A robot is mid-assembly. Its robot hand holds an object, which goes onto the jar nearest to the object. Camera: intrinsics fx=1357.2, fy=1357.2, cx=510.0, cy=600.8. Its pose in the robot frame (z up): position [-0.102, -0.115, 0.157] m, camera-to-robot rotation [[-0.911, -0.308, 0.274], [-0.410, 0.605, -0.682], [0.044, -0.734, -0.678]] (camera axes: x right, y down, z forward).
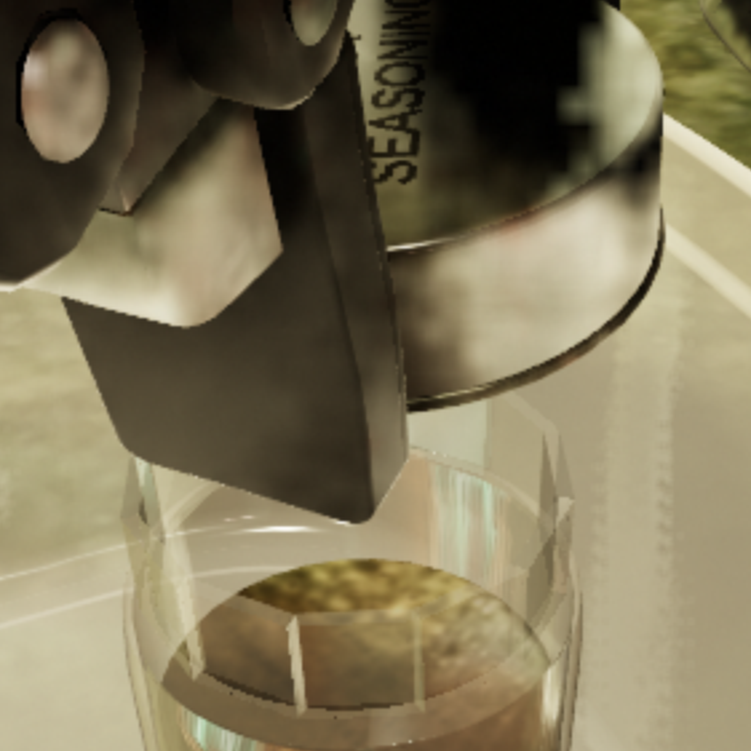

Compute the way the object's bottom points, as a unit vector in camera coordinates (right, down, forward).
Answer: [0.06, 0.64, 0.77]
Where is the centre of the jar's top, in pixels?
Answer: (350, 468)
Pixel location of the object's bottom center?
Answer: (399, 242)
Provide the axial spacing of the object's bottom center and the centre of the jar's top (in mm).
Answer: 13.5 mm
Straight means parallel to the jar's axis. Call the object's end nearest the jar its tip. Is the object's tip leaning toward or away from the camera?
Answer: It's leaning away from the camera.
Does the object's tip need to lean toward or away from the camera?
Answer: It needs to lean toward the camera.
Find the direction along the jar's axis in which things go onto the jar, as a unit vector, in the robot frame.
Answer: [0.00, 0.00, -1.00]
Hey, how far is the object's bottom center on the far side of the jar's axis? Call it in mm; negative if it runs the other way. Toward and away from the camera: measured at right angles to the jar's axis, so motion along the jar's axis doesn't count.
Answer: 13.5
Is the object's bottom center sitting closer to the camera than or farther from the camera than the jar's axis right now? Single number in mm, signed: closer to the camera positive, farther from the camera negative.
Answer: -13.5
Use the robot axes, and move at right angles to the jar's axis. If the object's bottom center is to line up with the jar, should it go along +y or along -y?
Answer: +y
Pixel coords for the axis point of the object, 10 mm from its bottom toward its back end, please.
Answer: (383, 136)
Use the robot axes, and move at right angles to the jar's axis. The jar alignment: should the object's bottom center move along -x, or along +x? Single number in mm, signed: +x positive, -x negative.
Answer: -2.6
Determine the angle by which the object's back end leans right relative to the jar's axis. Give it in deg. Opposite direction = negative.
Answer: -7
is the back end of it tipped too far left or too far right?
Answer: left
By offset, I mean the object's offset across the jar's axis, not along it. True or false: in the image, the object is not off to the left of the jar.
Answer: True
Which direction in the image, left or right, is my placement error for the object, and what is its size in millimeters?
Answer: Right, 4.6 mm
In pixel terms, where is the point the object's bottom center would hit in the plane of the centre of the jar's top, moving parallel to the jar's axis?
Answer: (401, 378)
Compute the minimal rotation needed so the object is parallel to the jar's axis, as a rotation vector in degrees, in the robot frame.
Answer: [9, -2, 0]
